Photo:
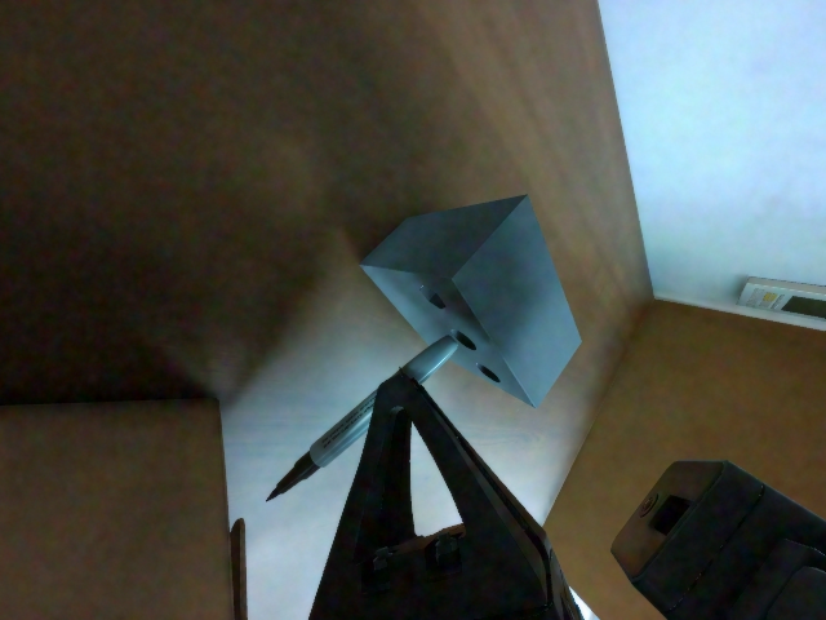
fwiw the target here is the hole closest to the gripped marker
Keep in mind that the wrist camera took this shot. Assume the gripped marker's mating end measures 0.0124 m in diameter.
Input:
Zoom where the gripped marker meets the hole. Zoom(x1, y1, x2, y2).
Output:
zoom(370, 290, 500, 420)
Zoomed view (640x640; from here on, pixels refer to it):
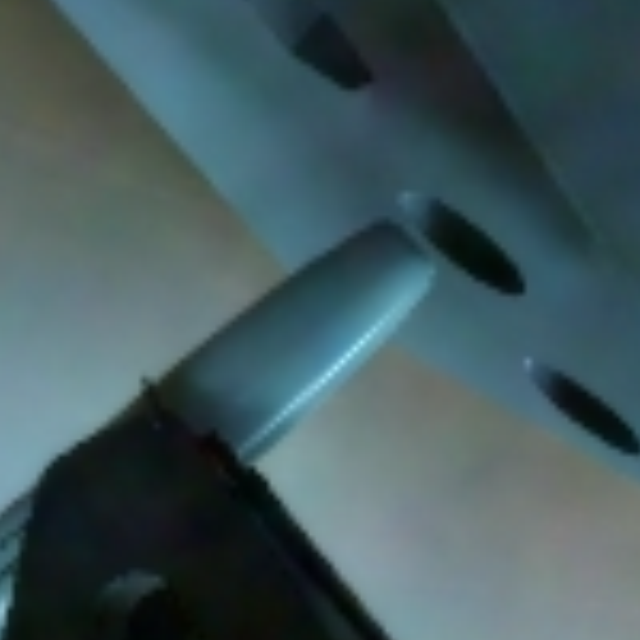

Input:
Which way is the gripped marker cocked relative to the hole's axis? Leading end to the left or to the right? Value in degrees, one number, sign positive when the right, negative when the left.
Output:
9

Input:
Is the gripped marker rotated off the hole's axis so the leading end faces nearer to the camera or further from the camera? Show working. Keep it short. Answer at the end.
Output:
If it were straight, the gripped marker would be seen about 75° from end-on
It's seen about 89° from end-on
Its tail end leans 89 - 75 = 14° further from the camera, so its leading end points nearer to the camera
Answer: Nearer
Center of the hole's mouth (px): (461, 243)
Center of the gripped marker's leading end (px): (414, 242)
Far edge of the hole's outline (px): (447, 258)
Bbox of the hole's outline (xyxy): [400, 191, 525, 295]
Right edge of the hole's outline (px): (523, 293)
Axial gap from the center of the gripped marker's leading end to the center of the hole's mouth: 2.8 mm
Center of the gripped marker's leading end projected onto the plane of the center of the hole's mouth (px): (432, 220)
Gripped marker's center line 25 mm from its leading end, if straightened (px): (246, 443)
